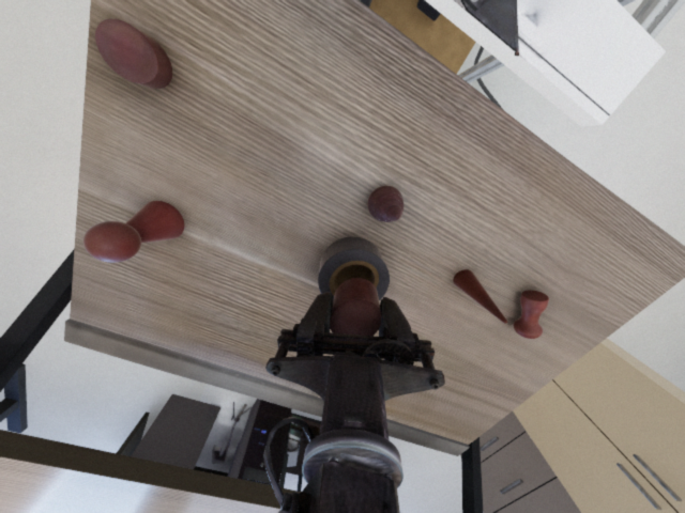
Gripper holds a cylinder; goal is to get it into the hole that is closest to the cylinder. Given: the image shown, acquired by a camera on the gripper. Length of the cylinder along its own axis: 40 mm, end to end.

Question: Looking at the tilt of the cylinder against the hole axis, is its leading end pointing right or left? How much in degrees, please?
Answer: 4° right
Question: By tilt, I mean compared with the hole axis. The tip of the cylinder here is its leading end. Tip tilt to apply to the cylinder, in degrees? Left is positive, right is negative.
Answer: +4°
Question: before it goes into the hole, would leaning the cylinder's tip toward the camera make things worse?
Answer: no
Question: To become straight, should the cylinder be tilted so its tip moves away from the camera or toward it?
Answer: It should be tilted so its tip moves toward the camera.
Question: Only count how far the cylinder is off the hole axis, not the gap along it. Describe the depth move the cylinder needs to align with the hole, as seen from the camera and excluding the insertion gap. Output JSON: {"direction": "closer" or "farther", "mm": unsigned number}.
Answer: {"direction": "closer", "mm": 5}
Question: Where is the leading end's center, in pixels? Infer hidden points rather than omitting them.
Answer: x=355, y=296
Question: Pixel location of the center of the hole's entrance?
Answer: x=354, y=282
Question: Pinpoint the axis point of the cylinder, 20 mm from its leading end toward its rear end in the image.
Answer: x=355, y=308
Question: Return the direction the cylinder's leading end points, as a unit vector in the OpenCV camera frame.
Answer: [0.05, -0.31, 0.95]
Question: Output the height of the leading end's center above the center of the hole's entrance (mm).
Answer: 18
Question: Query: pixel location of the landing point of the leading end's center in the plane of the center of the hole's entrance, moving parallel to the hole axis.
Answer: x=354, y=286
